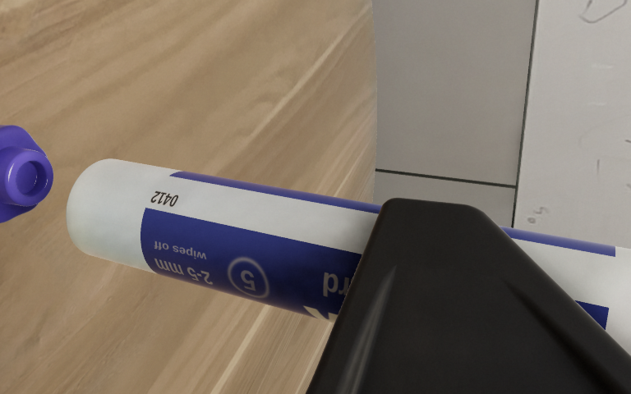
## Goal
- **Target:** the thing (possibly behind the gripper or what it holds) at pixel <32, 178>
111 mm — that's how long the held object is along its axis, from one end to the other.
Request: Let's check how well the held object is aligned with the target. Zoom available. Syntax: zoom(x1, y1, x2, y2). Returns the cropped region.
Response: zoom(0, 14, 380, 394)
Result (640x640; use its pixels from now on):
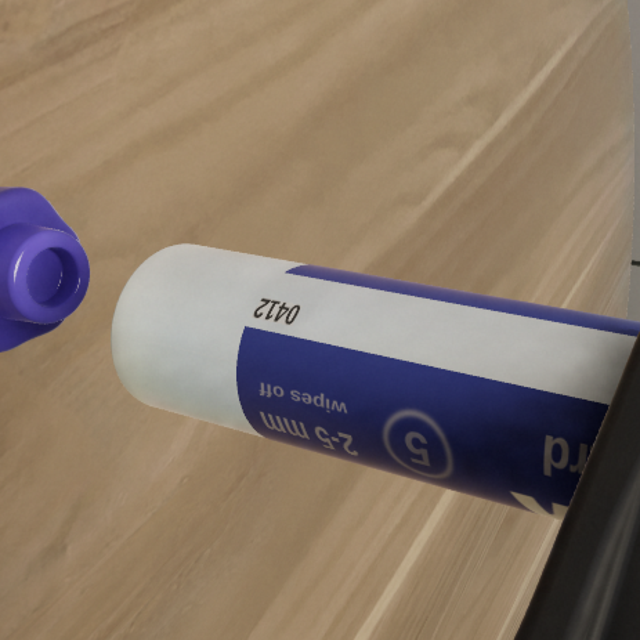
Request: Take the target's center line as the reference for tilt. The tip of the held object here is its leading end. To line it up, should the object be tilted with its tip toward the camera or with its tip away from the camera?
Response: Tilt it 2° with its tip toward the camera.
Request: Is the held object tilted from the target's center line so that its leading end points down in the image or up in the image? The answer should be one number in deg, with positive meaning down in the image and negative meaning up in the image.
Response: -2
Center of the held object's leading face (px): (177, 325)
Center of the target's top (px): (54, 277)
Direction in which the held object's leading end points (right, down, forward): [-0.89, -0.16, 0.42]
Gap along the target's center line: 18.8 mm
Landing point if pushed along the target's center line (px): (49, 302)
